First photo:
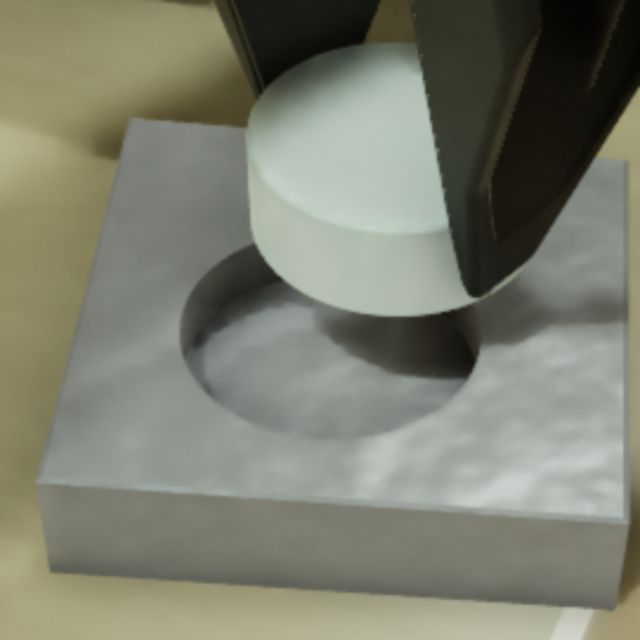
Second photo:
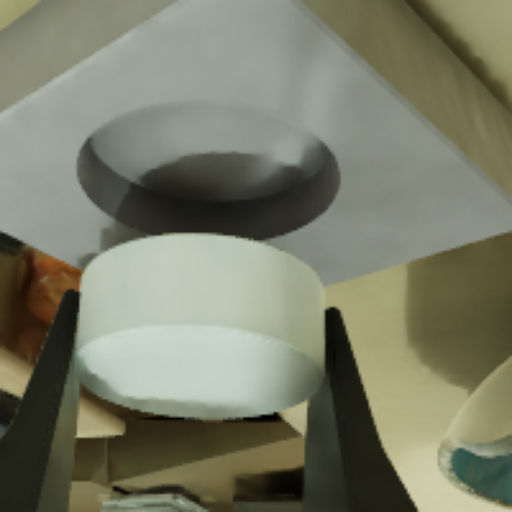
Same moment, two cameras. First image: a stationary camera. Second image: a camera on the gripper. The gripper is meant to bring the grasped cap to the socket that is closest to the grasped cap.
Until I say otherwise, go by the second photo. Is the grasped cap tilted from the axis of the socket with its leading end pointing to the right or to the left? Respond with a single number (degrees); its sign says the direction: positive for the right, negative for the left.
-0.7
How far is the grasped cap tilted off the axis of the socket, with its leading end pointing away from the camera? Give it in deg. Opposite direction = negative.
1.2
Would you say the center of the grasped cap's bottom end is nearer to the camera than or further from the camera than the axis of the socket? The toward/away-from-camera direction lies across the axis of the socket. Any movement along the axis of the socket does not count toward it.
further
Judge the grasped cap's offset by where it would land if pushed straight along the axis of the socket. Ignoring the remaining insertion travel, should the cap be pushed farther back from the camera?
No.
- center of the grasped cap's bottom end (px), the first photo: [396, 217]
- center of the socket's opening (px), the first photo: [331, 329]
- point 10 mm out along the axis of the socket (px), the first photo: [332, 282]
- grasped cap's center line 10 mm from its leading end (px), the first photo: [396, 167]
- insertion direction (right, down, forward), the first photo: [-0.11, 0.67, 0.74]
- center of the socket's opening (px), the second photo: [207, 182]
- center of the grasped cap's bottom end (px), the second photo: [201, 293]
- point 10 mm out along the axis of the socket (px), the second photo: [204, 231]
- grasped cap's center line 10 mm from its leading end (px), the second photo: [199, 343]
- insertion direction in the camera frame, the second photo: [0.07, -0.90, 0.43]
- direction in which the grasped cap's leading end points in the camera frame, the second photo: [0.06, -0.89, 0.45]
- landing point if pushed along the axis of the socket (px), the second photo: [206, 219]
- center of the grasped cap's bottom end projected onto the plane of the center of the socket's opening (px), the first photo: [394, 291]
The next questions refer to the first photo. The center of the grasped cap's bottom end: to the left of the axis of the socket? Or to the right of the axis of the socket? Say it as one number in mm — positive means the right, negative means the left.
10
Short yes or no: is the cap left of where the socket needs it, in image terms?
No
